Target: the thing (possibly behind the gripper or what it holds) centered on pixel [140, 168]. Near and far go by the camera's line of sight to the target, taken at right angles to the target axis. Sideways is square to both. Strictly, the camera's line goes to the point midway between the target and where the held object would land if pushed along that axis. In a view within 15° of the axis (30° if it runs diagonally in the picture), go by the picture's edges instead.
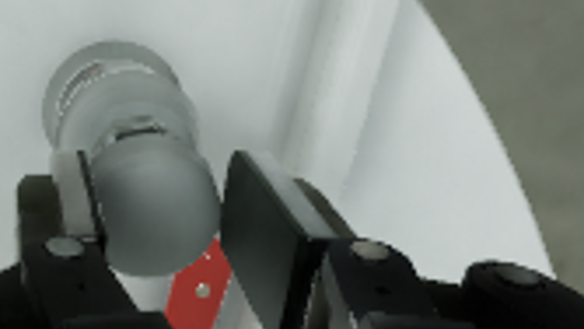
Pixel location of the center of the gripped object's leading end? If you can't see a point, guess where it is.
(144, 202)
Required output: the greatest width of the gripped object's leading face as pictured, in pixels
145 px
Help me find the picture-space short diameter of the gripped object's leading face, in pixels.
129 px
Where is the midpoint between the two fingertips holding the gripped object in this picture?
(152, 195)
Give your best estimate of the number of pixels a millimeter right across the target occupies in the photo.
4.2
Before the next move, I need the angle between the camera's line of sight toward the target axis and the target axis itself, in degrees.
18°
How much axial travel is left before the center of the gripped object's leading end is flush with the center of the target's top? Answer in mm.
Can't tell exactly from this far: probably 22 to 44 mm. A closer look would settle it.
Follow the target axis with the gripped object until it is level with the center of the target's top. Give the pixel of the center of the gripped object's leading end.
(127, 162)
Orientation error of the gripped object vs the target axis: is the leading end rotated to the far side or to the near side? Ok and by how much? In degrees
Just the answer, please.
near side, 6°
